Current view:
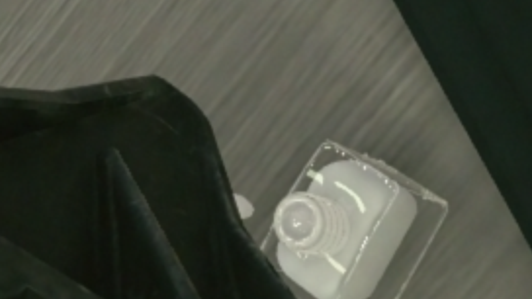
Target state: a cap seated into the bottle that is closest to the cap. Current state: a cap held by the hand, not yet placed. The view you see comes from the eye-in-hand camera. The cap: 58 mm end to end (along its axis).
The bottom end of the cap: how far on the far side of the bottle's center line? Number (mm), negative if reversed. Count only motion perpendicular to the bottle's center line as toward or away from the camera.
-2.1

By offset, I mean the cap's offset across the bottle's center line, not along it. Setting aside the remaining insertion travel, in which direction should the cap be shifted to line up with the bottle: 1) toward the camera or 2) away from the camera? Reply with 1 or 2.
2
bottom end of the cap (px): (248, 210)
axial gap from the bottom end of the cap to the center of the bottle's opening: 23.7 mm

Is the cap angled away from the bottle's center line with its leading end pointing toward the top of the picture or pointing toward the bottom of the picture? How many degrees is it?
Hard to tell from this view: probably between 11° up and 26° down. I'd look again from closer, or from another side.
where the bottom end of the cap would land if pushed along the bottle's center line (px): (306, 224)
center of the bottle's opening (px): (296, 220)
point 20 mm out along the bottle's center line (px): (248, 208)
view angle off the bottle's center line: 26°

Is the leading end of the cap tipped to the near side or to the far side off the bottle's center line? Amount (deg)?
Unclear from this view: probably between 36° to the near side and 5° to the far side. A closer look or another angle would help.
